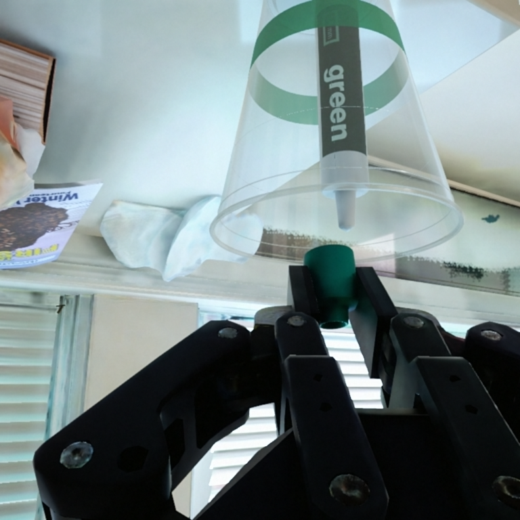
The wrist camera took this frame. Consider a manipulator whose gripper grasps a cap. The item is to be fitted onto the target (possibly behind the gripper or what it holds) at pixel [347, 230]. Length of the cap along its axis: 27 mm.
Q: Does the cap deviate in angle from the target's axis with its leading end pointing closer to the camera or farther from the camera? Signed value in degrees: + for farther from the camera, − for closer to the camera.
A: 12

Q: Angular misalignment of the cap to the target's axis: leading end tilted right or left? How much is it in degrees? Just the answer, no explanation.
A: Left, 2°

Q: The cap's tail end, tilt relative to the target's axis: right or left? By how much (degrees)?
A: Right, 2°
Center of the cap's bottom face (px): (328, 254)
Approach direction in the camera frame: [0.00, -0.97, 0.25]
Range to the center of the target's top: 17.6 cm
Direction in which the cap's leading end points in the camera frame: [0.00, -0.90, 0.44]
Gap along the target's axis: 8 mm
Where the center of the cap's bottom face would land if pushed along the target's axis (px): (327, 232)
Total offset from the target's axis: 7 mm
